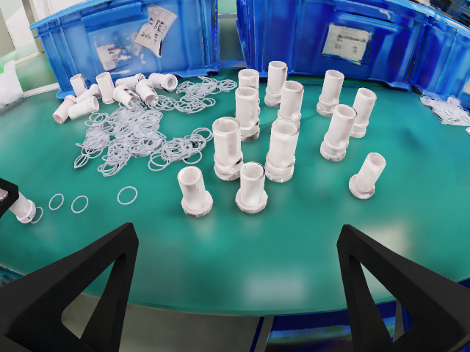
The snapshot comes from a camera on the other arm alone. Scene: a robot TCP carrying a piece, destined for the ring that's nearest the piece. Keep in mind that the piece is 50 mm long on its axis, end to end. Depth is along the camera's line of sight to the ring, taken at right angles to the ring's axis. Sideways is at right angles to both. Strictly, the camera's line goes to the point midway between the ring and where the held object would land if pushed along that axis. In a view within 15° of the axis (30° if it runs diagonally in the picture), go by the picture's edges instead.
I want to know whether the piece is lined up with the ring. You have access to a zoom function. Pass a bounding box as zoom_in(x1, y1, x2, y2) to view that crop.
zoom_in(0, 170, 100, 270)
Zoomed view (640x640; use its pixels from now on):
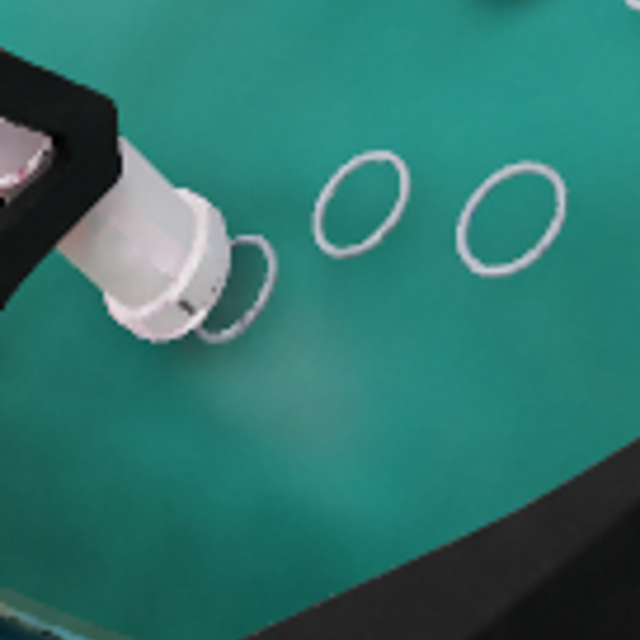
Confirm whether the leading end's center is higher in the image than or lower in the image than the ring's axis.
Lower
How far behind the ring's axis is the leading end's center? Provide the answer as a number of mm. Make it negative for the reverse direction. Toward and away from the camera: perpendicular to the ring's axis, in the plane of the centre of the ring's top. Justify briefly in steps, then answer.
Leading end at (185, 282), ring at (229, 285)
Gap along the axis ≈ 4.0 mm
Pushed straight on, it lands at (197, 292)
Its miss has a component of 22.0 px away from the viewer
Scale that way ≈ 2.89 px/mm
Offset = 22.0 / 2.89 = 7.6 mm
=> +7.6
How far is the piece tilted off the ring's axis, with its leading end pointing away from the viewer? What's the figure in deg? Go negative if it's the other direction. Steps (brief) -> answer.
If it were straight, the piece would be seen about 55° from end-on
It's seen about 56° from end-on
Its rear end leans 56 - 55 = 1° away from the viewer, so its leading end points toward the viewer
=> -1
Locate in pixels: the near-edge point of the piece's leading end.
(213, 308)
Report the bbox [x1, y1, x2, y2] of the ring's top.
[187, 233, 273, 340]
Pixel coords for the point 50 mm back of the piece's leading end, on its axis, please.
(25, 130)
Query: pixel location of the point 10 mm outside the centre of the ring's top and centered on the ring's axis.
(199, 257)
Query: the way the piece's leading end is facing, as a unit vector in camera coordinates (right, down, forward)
[0.04, 0.62, 0.78]
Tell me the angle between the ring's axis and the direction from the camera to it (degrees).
54°
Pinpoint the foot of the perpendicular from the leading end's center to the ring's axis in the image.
(217, 274)
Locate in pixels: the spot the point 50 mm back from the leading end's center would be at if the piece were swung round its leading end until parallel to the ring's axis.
(27, 127)
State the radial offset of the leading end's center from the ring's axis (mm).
9.5 mm
